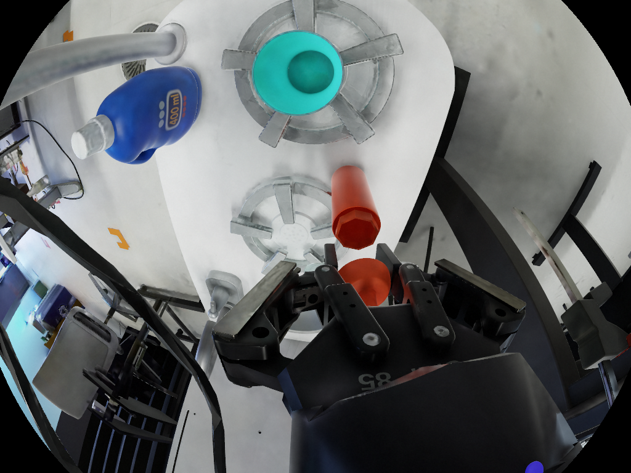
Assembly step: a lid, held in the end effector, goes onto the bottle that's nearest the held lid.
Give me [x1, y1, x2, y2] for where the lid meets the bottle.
[310, 200, 450, 340]
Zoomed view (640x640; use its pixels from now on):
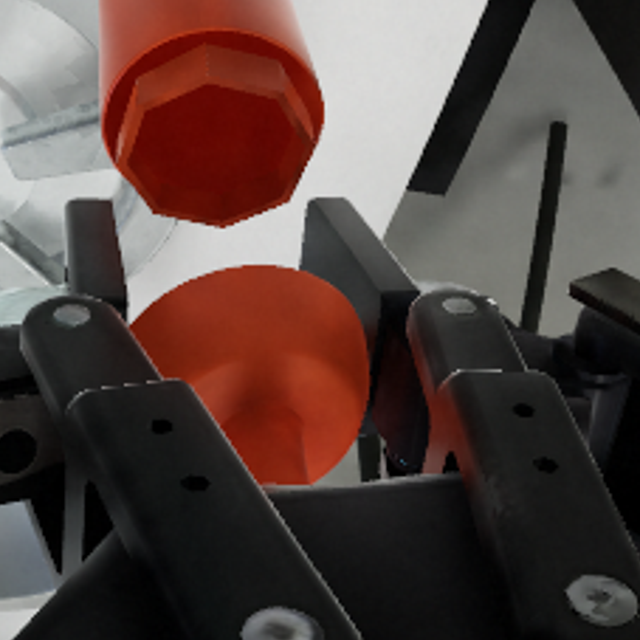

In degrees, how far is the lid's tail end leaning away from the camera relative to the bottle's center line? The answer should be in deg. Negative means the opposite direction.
-9

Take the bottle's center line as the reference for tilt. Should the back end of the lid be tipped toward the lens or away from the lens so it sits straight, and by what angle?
Away from the lens, 9°

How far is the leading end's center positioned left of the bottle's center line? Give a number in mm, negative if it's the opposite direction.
-1.4

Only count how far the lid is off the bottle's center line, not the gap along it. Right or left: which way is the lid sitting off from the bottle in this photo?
right

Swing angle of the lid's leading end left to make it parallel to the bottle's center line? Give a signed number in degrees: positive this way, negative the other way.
-8

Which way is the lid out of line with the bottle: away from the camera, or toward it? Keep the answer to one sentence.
It is out of line away from the camera.

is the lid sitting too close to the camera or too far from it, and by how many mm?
too far from the camera, 12.6 mm
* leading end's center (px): (238, 369)
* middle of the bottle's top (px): (215, 156)
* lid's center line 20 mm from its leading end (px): (266, 476)
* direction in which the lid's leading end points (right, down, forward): [-0.02, -0.50, 0.87]
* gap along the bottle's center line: 30.2 mm
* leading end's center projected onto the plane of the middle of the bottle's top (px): (229, 217)
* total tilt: 12°
